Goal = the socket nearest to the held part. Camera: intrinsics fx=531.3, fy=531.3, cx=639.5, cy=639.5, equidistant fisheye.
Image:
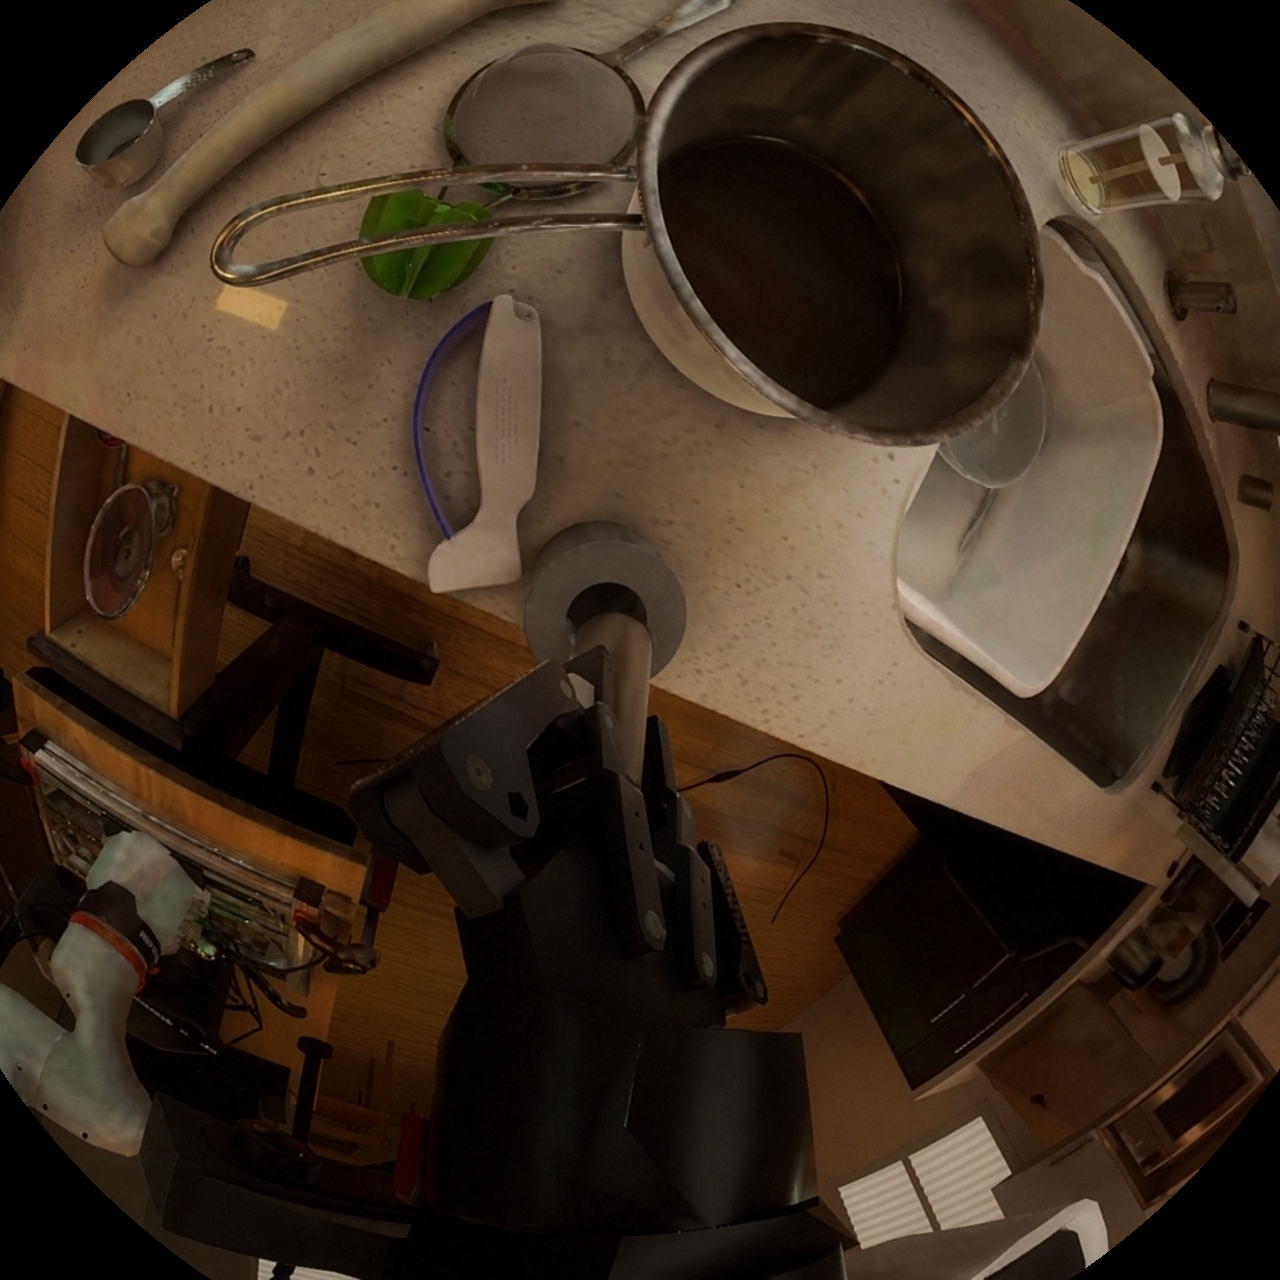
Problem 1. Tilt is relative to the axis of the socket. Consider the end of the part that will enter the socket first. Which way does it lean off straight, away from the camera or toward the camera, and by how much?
Toward the camera, 8°
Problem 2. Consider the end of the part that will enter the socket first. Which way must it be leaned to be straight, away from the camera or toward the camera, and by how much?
Away from the camera, 8°
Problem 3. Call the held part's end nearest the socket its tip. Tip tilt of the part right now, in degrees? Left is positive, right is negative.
-15°
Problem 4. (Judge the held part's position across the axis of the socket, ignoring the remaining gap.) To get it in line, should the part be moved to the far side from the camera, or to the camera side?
To the camera side, 4 mm.
